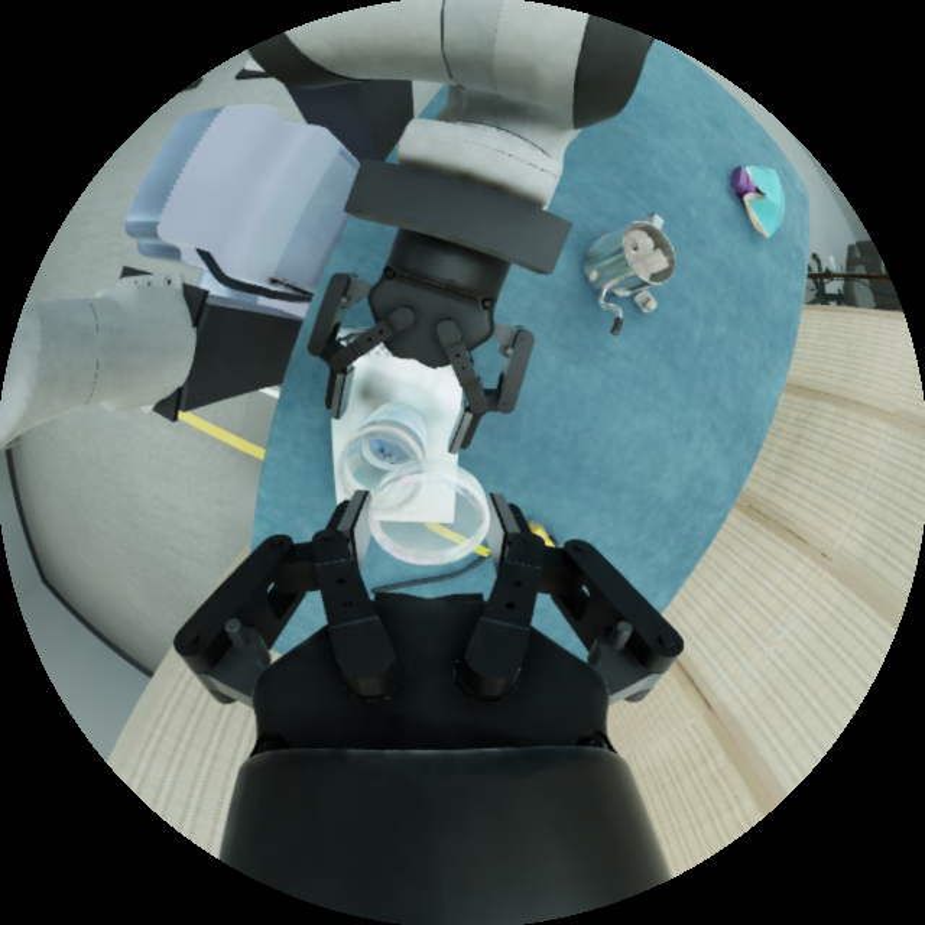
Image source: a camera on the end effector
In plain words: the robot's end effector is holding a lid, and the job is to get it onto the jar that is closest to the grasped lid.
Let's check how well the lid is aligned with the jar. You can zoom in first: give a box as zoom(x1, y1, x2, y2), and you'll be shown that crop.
zoom(290, 370, 580, 660)
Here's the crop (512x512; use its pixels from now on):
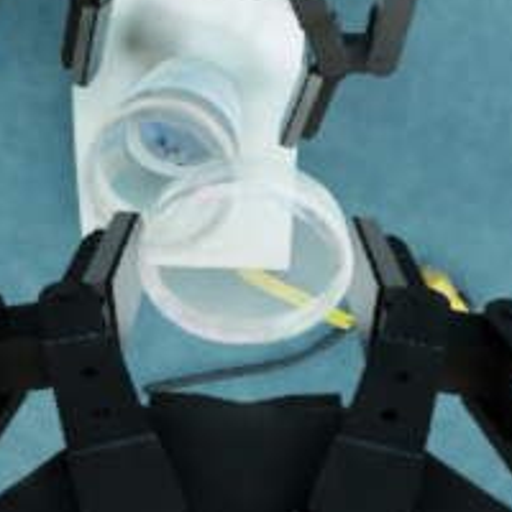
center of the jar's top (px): (155, 190)
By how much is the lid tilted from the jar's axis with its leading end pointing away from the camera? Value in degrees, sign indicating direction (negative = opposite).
-10
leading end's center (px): (245, 247)
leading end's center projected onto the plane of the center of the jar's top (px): (245, 194)
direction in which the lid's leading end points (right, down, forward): [-0.07, -0.49, 0.87]
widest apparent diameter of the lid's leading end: 205 px
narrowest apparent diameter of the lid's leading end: 161 px
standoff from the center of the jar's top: 38 mm
